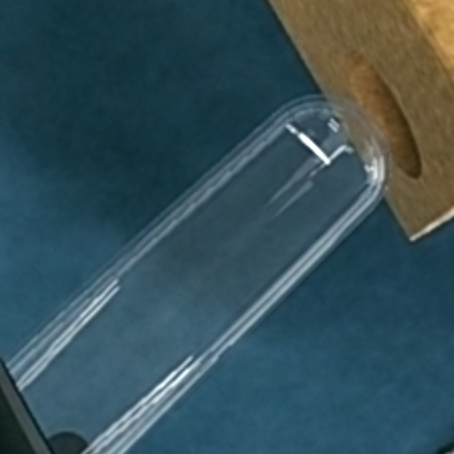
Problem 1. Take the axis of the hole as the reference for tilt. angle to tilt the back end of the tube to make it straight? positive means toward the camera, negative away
-14°
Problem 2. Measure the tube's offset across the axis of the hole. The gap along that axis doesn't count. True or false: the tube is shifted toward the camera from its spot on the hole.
False
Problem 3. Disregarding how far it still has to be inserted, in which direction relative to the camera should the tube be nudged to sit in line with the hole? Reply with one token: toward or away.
toward
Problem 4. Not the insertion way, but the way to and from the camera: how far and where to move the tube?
1.8 mm closer to the camera
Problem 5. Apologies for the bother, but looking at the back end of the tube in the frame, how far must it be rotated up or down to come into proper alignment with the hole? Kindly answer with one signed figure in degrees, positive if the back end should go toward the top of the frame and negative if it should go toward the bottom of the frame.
+13°
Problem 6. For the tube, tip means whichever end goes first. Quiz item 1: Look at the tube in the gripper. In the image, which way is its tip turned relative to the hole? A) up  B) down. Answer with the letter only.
A
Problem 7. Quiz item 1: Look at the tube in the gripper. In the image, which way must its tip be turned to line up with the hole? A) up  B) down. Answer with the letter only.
B
